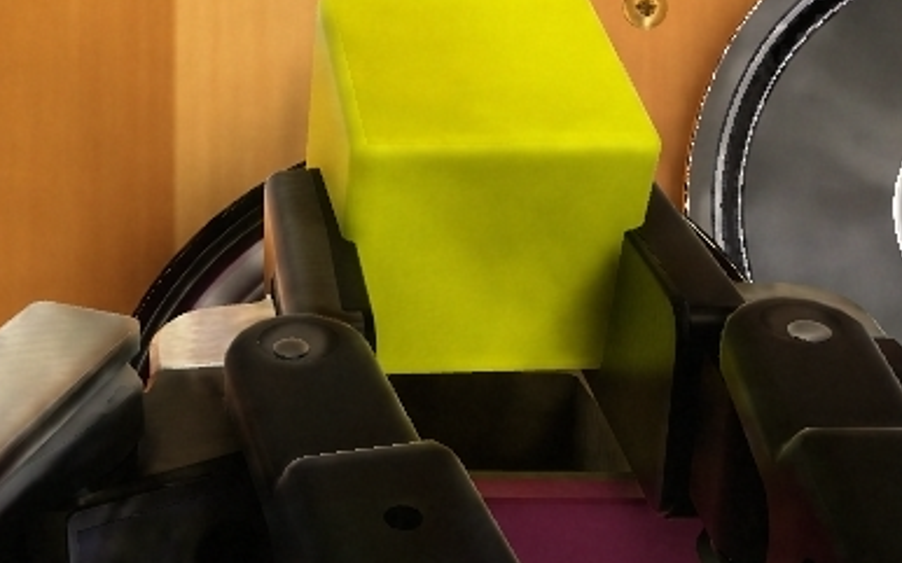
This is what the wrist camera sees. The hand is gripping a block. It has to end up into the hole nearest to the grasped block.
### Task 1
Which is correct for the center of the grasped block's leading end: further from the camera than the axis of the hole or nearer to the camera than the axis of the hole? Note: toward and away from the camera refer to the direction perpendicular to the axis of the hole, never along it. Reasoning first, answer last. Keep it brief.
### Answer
Leading end at [447, 285], hole at [469, 416]
Gap along the axis ≈ 17.4 mm
Pushed straight in, it lands at [440, 436]
Its miss has a component of 21.1 px nearer to the camera
Scale that way ≈ 3.12 px/mm
Offset = 21.1 / 3.12 = 6.8 mm
Answer: Nearer

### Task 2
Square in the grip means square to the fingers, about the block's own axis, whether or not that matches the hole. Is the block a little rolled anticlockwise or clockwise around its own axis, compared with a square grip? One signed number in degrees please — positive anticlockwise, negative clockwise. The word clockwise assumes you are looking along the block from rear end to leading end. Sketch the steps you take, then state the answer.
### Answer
Across its leading end, its midline runs from [315, 288] to [578, 282]
Square in the fingers, that would run from [314, 286] to [578, 284]
So it's rolled about 1° anticlockwise
Answer: 1

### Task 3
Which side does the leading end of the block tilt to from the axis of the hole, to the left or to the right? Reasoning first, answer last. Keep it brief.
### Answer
Leading end at [447, 285]
20 mm back along its center line: [469, 134]
If it were straight, that would be at [456, 104]
The difference has a component of 15.3 px to the right
At about 9.67 px/mm, that's 15.3 / 9.67 = 1.6 mm
Its rear end leans asin(1.6 / 20) = 5° that way, so its leading end points to the left
Answer: Left

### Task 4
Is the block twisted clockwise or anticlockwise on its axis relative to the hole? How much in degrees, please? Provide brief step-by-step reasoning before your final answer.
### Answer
Across its leading end, its midline runs from [315, 288] to [578, 282]
Matched to the hole, that would run from [314, 282] to [580, 288]
So it's rolled about 4° anticlockwise
Answer: 4° anticlockwise

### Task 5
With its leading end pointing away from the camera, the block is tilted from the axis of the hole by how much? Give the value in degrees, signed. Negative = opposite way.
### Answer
24

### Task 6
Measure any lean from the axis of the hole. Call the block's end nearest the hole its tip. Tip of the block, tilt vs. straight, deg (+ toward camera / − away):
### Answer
-24°

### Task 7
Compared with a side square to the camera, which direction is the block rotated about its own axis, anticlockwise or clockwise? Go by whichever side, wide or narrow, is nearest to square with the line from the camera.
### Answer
Anticlockwise

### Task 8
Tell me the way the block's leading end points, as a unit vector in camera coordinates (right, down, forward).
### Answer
[-0.05, 0.81, 0.58]

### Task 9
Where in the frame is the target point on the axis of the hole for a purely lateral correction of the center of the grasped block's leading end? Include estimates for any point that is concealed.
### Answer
[476, 270]
